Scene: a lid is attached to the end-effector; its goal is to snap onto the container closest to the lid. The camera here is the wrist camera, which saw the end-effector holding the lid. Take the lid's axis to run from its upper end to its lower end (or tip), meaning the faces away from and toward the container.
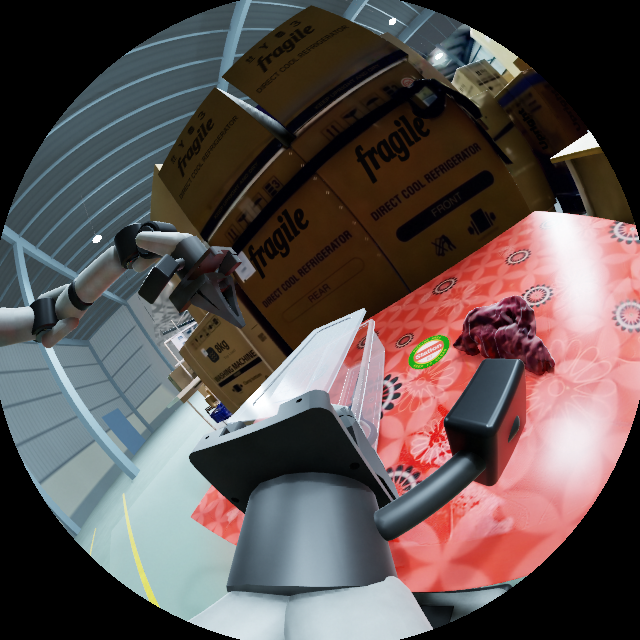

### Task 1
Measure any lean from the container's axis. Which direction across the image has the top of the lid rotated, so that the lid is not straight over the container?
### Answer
Right
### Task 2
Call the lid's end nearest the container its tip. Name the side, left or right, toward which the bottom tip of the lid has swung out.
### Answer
left
